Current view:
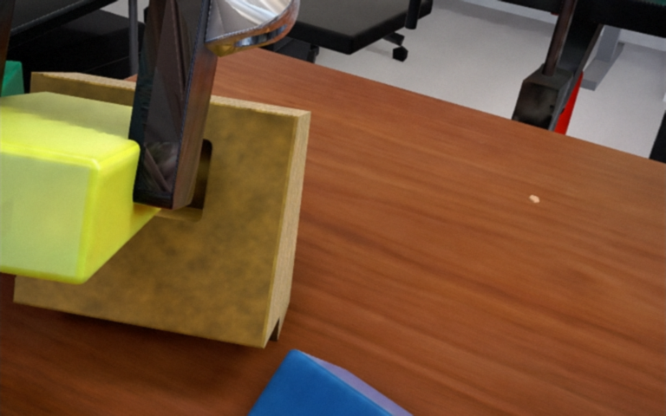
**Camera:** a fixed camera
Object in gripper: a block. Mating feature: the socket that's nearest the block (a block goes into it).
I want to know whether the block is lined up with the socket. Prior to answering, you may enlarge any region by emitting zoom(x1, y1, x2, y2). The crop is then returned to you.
zoom(0, 0, 400, 400)
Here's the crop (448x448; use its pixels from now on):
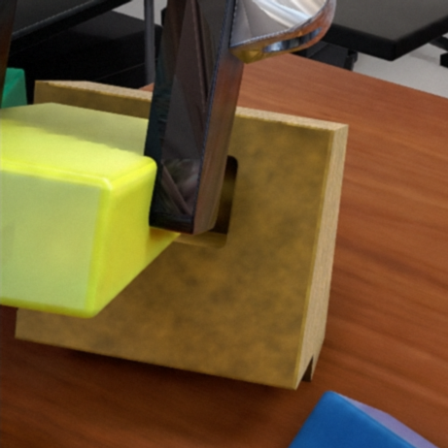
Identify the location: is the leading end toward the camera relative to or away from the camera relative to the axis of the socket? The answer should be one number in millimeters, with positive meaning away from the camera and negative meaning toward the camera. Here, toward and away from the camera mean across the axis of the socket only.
-4.7
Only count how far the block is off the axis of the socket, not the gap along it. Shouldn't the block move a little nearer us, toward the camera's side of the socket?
No
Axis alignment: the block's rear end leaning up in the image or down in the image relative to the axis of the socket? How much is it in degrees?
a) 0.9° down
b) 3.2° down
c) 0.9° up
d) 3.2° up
b
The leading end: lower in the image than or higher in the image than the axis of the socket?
Higher
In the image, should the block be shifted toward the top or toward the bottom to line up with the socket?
Toward the bottom
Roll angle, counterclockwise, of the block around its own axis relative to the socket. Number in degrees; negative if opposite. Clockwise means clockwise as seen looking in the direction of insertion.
-1.0
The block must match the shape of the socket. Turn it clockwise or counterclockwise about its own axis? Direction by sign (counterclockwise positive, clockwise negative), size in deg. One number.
1.0
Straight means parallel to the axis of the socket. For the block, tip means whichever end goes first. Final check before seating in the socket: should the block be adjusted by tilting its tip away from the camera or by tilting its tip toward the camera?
It should be adjusted by tilting its tip 4.9° toward the camera.
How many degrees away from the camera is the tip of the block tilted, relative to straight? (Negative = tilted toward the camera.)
4.9°
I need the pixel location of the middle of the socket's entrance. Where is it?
(151, 190)
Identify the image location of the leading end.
(126, 159)
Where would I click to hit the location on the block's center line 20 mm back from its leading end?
(88, 175)
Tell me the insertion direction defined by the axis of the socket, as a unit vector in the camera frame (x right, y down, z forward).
[0.09, -0.18, 0.98]
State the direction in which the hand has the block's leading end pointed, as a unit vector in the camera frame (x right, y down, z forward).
[-0.01, -0.21, 0.98]
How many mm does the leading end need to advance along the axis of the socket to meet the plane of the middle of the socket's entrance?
18.2 mm
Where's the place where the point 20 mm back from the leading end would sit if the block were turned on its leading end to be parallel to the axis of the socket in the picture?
(74, 171)
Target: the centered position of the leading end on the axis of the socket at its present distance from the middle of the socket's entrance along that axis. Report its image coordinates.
(114, 203)
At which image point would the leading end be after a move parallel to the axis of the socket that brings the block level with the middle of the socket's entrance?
(162, 151)
